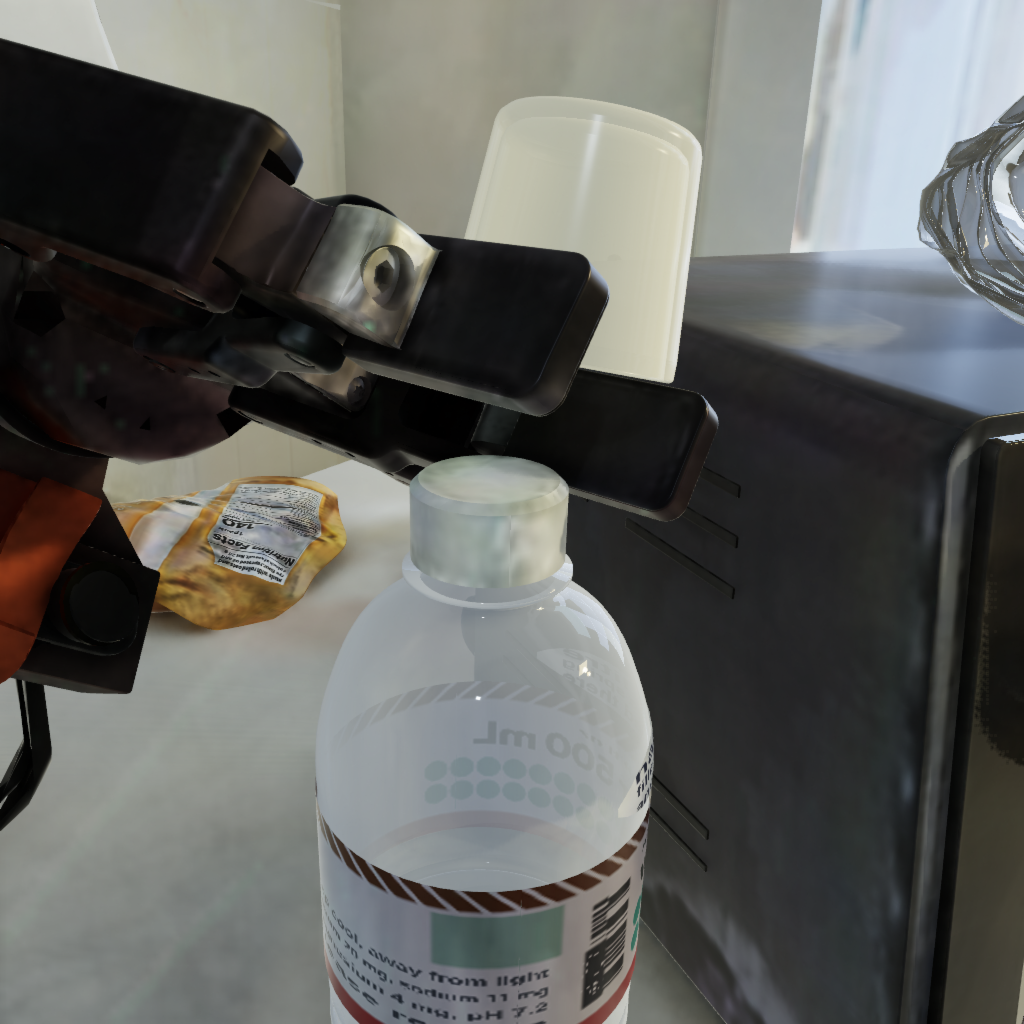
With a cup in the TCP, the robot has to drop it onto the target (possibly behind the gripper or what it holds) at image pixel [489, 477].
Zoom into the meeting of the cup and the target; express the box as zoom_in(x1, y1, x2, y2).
zoom_in(240, 0, 820, 580)
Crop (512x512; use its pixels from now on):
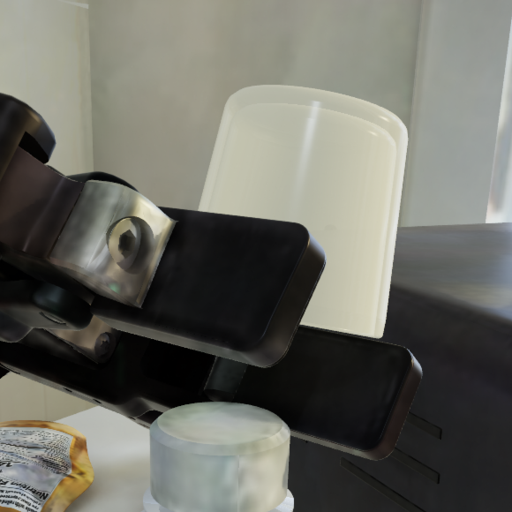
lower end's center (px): [278, 320]
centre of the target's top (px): [220, 421]
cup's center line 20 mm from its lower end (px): [299, 212]
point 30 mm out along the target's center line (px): [223, 264]
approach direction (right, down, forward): [-0.03, 0.93, 0.37]
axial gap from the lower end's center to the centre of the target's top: 19.1 mm
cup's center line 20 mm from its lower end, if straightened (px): [283, 210]
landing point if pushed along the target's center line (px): [274, 415]
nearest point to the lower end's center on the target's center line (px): [222, 323]

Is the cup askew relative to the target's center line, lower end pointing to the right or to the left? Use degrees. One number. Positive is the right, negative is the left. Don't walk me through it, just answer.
-9

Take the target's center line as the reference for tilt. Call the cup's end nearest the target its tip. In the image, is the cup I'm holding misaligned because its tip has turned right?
No

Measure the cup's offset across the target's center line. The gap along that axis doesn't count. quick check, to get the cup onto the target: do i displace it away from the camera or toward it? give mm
toward the camera, 4.5 mm

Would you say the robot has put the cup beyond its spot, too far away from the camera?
Yes

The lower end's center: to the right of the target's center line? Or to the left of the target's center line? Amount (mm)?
right, 10.5 mm

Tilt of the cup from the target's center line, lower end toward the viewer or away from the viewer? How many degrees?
toward, 12 deg

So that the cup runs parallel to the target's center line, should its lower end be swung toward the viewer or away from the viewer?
away
